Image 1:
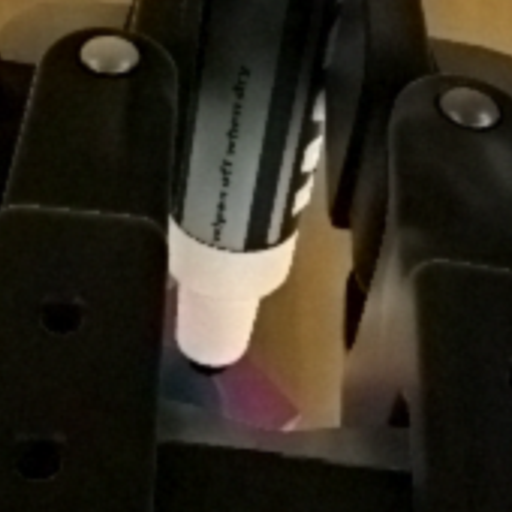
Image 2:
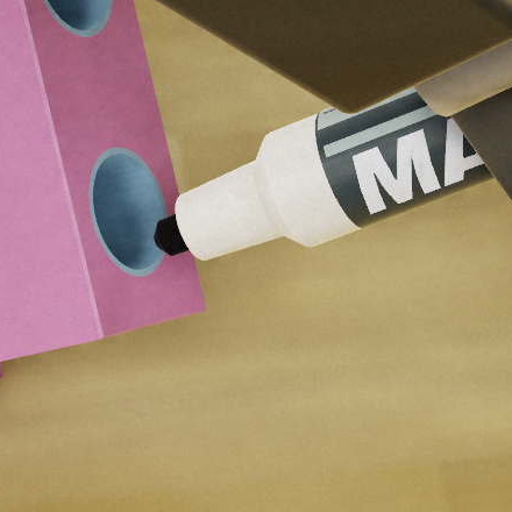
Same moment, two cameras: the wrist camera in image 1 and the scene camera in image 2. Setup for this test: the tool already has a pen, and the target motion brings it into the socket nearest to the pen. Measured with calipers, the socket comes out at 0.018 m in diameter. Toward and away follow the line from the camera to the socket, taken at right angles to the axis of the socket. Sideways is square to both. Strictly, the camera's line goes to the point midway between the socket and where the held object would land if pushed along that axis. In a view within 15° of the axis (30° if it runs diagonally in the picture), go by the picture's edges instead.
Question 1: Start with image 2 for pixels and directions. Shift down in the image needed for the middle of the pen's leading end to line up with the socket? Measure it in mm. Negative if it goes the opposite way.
-5.4
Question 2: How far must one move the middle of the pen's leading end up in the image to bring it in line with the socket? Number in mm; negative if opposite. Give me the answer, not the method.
5.4
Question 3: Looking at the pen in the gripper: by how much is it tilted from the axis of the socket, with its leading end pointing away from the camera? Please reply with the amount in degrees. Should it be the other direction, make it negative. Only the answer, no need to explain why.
-12.8
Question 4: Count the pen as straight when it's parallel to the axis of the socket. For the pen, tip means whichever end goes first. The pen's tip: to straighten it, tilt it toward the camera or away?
Away, by 12.8°.
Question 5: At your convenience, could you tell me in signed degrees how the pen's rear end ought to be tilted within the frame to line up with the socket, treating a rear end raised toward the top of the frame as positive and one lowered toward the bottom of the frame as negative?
-6.7°
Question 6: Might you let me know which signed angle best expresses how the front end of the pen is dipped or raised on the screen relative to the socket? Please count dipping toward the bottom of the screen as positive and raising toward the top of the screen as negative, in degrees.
+6.7°
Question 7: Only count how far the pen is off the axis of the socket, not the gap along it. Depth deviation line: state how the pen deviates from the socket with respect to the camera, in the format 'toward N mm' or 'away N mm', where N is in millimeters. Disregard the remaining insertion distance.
toward 1.5 mm
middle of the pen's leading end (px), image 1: (206, 366)
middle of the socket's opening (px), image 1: (165, 395)
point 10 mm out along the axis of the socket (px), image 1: (189, 354)
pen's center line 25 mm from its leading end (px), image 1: (228, 240)
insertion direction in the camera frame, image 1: [-0.35, 0.78, 0.52]
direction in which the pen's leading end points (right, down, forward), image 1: [-0.12, 0.86, 0.50]
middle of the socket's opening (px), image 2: (129, 211)
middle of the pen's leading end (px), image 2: (157, 241)
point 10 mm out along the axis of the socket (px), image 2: (182, 198)
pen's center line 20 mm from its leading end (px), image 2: (275, 196)
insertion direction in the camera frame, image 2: [-0.80, 0.18, 0.57]
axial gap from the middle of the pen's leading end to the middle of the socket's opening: 4.7 mm
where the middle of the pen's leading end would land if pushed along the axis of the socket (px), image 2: (132, 247)
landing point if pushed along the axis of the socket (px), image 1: (195, 385)
